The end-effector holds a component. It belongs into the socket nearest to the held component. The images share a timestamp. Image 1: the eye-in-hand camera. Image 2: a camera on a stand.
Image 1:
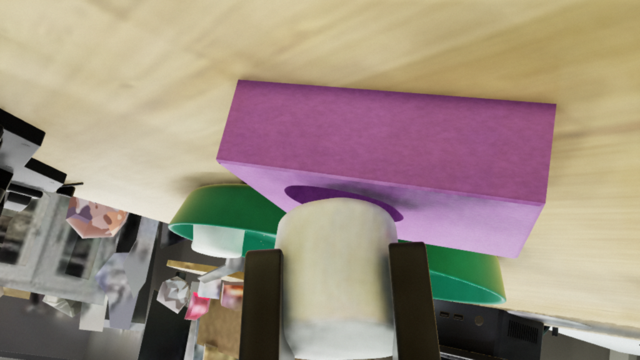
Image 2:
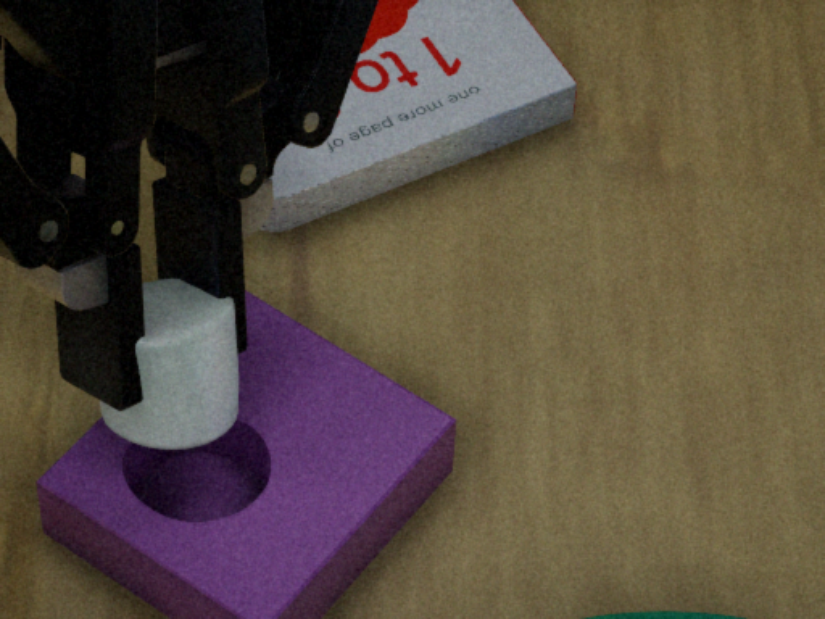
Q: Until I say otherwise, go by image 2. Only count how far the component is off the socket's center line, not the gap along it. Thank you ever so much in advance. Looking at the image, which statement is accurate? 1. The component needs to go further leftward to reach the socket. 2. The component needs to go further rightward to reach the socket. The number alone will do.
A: 2

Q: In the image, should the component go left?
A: No

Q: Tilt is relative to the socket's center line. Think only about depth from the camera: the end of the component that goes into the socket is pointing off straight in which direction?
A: Toward the camera

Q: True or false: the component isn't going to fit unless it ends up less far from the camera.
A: True
